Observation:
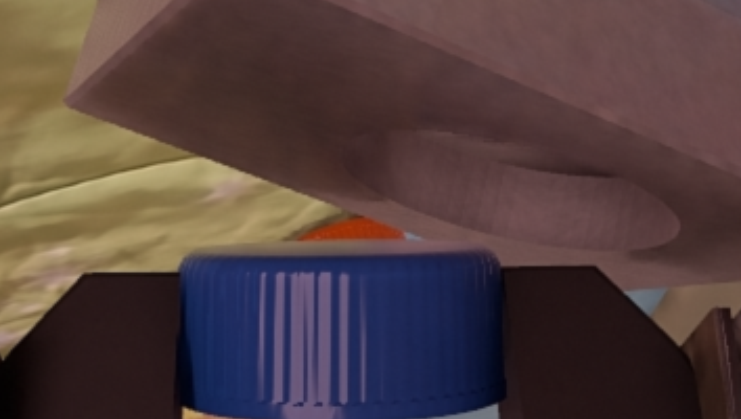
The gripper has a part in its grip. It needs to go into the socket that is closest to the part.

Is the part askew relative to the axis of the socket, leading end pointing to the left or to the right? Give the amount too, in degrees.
15 degrees left

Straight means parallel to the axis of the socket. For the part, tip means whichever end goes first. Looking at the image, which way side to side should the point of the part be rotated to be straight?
Right

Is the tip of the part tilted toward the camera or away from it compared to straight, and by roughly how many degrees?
Toward the camera, 15°

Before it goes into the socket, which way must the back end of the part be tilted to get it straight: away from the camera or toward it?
The back end must be tilted 15° toward the camera.
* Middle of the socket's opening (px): [504, 195]
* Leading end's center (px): [338, 246]
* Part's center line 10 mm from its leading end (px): [340, 350]
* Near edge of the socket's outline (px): [527, 146]
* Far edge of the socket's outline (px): [486, 233]
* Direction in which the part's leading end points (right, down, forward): [-0.02, -1.00, 0.08]
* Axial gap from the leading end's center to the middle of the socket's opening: 9.0 mm
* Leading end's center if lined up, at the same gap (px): [484, 283]
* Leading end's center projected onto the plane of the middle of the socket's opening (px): [361, 159]
